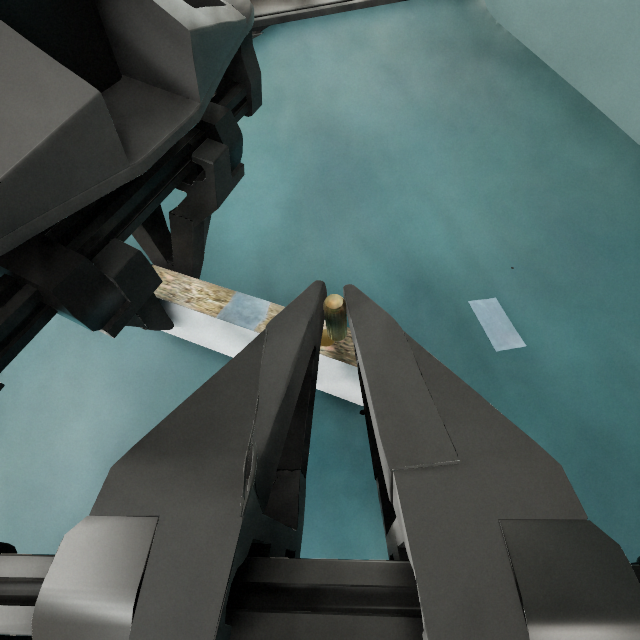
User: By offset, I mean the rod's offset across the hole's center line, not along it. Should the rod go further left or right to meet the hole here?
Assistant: left
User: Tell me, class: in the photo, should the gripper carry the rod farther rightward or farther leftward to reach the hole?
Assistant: It should carry it farther leftward.
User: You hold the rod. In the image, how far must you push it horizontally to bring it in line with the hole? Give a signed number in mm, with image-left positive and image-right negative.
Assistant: +5 mm
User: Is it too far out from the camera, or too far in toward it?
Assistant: Too far in toward the camera, 2 mm.
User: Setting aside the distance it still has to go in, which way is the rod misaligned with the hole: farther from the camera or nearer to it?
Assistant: Nearer
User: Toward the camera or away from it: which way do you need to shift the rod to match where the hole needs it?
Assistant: Away
